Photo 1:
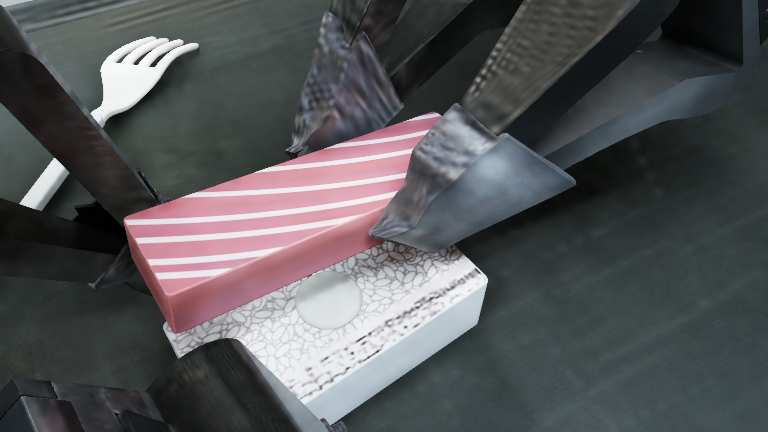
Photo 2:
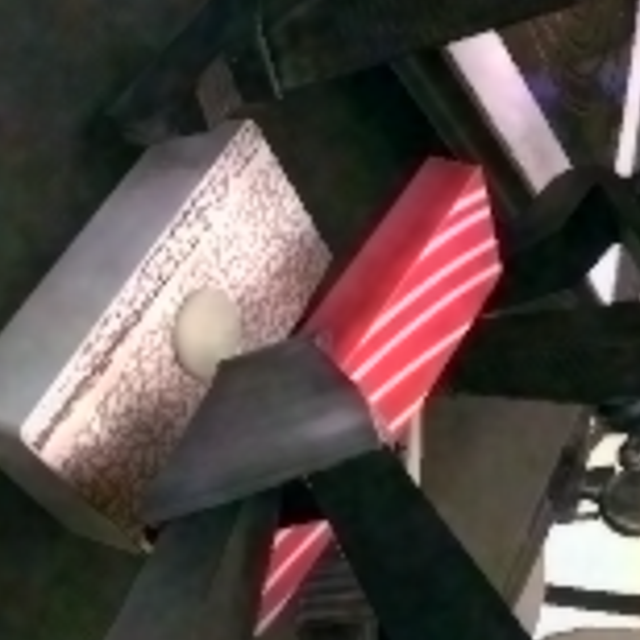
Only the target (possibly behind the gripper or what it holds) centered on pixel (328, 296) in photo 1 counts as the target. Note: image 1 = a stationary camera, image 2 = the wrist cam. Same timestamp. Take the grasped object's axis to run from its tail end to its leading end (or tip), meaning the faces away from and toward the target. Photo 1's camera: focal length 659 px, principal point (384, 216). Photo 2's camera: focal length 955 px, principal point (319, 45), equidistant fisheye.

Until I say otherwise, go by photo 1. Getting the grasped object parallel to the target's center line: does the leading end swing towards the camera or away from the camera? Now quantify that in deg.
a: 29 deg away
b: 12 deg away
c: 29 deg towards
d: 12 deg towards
b
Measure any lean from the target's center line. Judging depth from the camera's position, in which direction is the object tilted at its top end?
Away from the camera's position
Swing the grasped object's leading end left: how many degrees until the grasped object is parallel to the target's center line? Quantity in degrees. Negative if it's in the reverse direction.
-2
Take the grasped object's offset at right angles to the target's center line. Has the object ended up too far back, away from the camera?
Yes
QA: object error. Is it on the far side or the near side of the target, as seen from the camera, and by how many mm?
Far side, 4.4 mm
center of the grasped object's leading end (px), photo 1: (325, 222)
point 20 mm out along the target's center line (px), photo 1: (323, 245)
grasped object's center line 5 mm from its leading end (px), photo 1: (324, 204)
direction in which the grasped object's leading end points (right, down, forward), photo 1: [-0.02, 0.78, 0.62]
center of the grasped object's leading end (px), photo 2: (326, 374)
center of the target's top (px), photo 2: (213, 334)
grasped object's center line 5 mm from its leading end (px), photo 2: (354, 384)
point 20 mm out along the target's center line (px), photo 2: (314, 344)
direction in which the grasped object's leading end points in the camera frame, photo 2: [-0.81, -0.10, 0.58]
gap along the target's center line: 22.0 mm
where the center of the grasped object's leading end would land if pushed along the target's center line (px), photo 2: (215, 361)
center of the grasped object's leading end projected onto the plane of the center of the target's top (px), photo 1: (330, 280)
